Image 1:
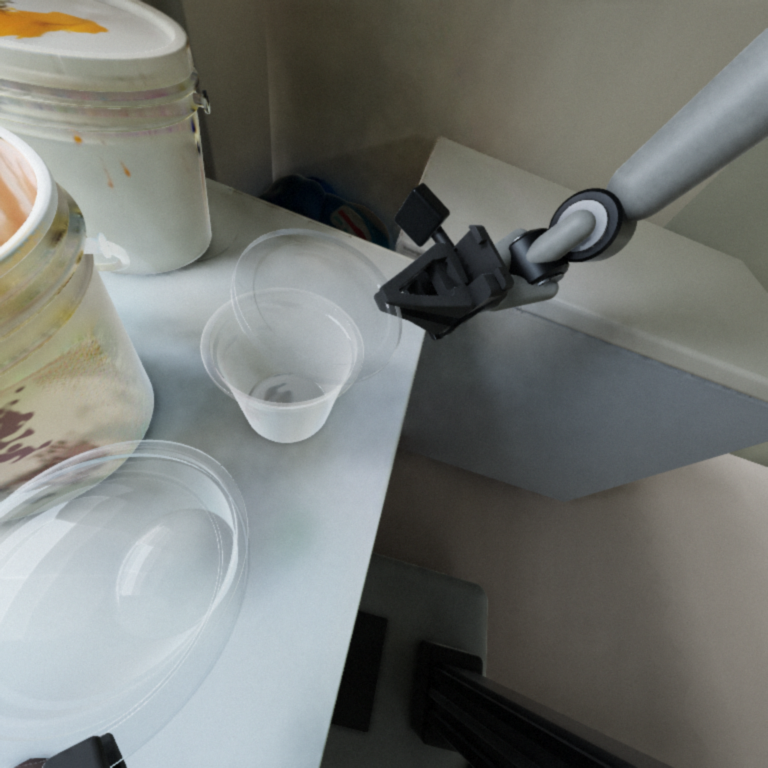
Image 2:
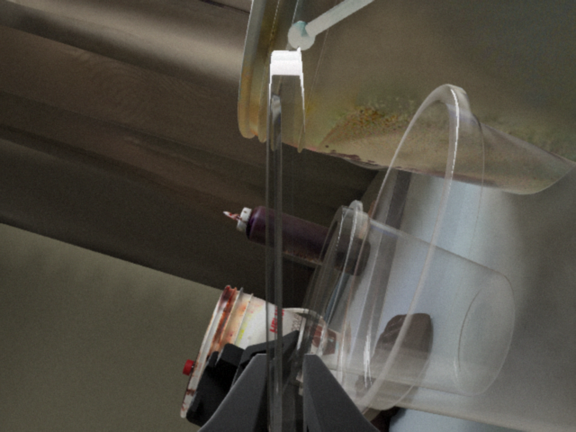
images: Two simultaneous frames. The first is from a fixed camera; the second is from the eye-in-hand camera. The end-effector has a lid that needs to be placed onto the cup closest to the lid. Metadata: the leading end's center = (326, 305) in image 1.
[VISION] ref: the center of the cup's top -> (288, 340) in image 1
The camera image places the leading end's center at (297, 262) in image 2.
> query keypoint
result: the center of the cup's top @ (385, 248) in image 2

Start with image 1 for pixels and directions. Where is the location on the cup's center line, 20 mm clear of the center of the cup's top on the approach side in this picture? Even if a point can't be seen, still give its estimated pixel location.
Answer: (288, 323)

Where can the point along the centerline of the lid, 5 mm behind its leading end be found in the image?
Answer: (328, 301)

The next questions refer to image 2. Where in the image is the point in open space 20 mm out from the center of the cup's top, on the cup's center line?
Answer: (332, 232)

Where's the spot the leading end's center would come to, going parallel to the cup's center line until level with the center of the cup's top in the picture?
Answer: (390, 290)

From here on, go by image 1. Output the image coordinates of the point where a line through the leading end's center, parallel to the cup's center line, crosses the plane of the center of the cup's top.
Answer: (322, 331)

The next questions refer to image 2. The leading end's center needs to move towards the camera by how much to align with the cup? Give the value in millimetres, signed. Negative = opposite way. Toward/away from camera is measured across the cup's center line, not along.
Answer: -26

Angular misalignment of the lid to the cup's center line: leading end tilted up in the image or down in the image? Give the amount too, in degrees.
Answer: up, 17 degrees

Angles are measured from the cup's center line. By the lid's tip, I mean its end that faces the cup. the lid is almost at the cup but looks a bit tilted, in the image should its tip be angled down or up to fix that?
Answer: its tip should be angled down.

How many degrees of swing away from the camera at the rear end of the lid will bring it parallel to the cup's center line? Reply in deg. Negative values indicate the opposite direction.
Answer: 1
